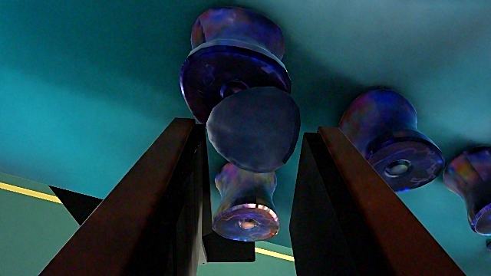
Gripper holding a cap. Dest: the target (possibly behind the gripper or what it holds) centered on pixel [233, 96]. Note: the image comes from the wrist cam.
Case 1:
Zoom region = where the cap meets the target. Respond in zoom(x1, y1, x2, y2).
zoom(130, 10, 350, 230)
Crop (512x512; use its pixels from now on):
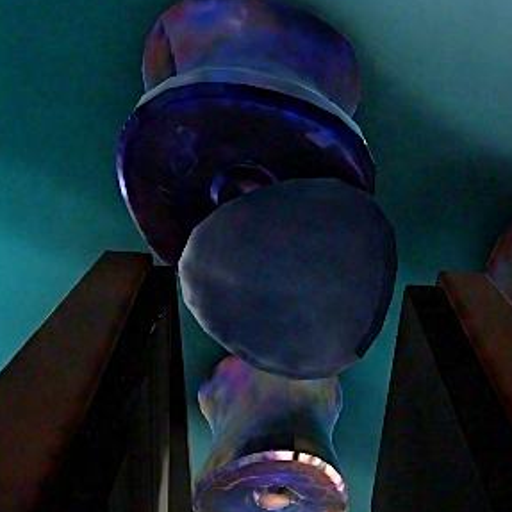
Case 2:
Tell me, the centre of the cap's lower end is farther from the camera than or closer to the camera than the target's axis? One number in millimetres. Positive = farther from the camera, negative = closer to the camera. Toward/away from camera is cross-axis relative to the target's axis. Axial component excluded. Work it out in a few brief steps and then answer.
Leading end at (292, 278), target at (241, 201)
Gap along the axis ≈ 3.4 mm
Pushed straight on, it lands at (292, 255)
Its miss has a component of 52.8 px farther from the camera
Scale that way ≈ 8.47 px/mm
Offset = 52.8 / 8.47 = 6.2 mm
Final answer: 6.2
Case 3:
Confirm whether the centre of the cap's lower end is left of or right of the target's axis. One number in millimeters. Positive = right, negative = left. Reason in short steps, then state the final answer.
Leading end at (292, 278), target at (241, 201)
Gap along the axis ≈ 3.4 mm
Pushed straight on, it lands at (292, 255)
Its miss has a component of 51.1 px right
Scale that way ≈ 10.66 px/mm
Offset = 51.1 / 10.66 = 4.8 mm
Final answer: 4.8
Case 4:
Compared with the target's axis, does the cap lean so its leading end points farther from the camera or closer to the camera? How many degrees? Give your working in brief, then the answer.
Leading end at (292, 278)
10 mm back along its center line: (295, 323)
If it were straight, that would be at (295, 359)
The difference has a component of 30.0 px closer to the camera
At about 8.4 px/mm, that's 30.0 / 8.4 = 3.6 mm
Its rear end leans asin(3.6 / 10) = 21° that way, so its leading end points farther from the camera
Final answer: 21° farther
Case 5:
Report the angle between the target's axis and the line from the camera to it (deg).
36
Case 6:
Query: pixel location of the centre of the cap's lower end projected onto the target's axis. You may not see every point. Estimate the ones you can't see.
(240, 224)
